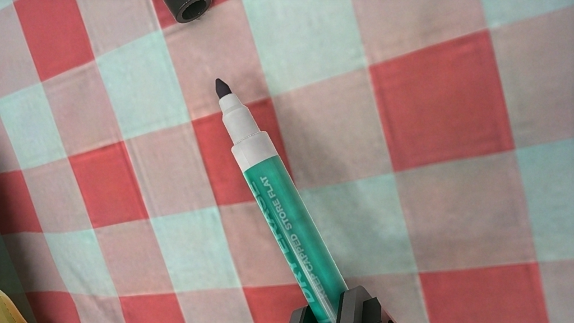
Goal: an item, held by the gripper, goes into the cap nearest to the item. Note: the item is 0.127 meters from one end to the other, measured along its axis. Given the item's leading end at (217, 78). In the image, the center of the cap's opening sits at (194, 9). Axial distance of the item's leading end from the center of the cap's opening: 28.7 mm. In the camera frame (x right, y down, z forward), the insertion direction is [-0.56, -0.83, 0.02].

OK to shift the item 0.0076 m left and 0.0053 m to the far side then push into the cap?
Not yet. That move goes the wrong way. Swing the item's back end 7° right and 5° to the far side, pivoting on its leading end. Shift the item 0.0076 m right and 0.0053 m to the far side. Then push it straight in.
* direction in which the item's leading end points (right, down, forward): [-0.46, -0.88, 0.10]
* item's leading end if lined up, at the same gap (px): (235, 70)
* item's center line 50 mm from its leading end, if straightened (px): (292, 189)
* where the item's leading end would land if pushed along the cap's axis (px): (174, 15)
